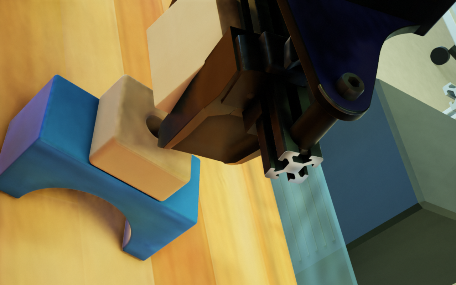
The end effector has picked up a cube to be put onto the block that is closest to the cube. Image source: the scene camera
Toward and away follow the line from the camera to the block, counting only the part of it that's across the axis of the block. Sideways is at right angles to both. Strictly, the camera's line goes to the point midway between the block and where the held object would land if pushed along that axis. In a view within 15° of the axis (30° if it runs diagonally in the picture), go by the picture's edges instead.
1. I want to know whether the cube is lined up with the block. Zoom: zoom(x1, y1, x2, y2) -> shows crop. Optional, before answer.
zoom(40, 0, 270, 230)
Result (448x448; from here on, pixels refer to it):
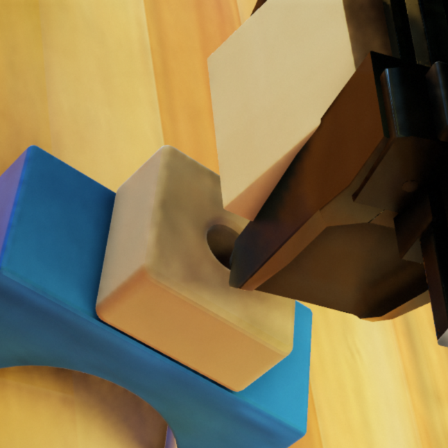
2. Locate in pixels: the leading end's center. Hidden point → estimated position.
(289, 166)
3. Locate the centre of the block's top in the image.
(229, 245)
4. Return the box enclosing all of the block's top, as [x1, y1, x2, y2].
[144, 136, 302, 356]
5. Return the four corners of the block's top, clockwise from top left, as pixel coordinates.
(164, 136), (302, 223), (296, 356), (144, 270)
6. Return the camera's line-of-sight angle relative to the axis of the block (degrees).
53.9
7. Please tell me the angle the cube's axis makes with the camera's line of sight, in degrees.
57.7
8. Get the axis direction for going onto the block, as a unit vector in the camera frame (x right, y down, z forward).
[-0.67, 0.51, 0.54]
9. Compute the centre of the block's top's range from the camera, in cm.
23.7 cm
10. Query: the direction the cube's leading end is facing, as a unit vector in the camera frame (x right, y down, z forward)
[-0.67, 0.51, 0.54]
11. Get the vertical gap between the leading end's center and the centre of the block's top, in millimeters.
20.3
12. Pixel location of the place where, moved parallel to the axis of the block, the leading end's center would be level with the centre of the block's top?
(208, 237)
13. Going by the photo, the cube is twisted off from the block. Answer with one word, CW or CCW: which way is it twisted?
CCW
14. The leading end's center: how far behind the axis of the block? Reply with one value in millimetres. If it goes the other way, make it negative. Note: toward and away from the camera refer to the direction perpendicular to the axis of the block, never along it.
-2.9
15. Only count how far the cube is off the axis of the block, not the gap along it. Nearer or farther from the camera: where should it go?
farther
